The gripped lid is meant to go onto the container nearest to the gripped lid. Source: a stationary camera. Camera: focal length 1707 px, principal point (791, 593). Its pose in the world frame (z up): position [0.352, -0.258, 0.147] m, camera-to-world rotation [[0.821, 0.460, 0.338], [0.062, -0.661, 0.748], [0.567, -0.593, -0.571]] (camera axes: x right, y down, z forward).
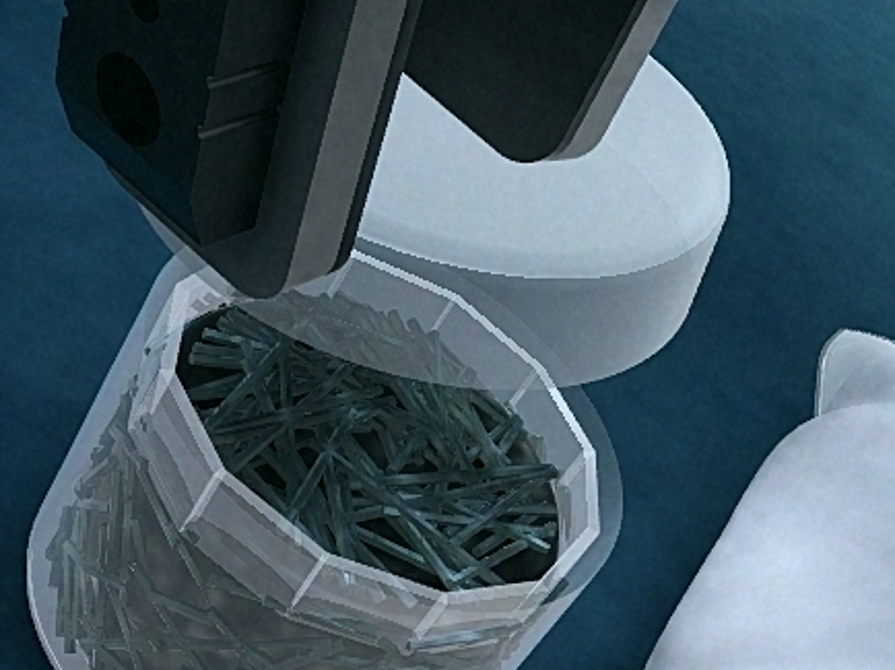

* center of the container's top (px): (396, 413)
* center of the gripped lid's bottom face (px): (426, 202)
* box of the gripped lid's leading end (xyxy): [126, 43, 693, 390]
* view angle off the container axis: 52°
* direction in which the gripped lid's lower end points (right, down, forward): [-0.35, 0.68, 0.65]
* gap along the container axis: 1.90 cm
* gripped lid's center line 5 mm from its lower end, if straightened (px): (450, 163)
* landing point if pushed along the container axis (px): (344, 336)
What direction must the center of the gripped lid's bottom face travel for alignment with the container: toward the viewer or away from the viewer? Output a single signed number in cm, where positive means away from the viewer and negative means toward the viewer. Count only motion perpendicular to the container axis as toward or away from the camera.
-0.62
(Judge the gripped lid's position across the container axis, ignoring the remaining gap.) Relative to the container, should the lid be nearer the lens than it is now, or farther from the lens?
Nearer
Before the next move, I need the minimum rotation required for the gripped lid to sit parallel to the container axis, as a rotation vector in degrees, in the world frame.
[-1, 14, 0]
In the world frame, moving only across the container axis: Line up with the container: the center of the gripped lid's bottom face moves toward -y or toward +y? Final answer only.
-y
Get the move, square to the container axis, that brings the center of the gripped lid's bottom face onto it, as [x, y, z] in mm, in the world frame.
[7.8, -6.9, 0.0]
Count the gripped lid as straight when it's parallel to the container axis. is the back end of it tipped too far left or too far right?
left
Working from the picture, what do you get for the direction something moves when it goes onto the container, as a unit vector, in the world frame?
[0.00, 0.00, -1.00]
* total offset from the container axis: 1.04 cm
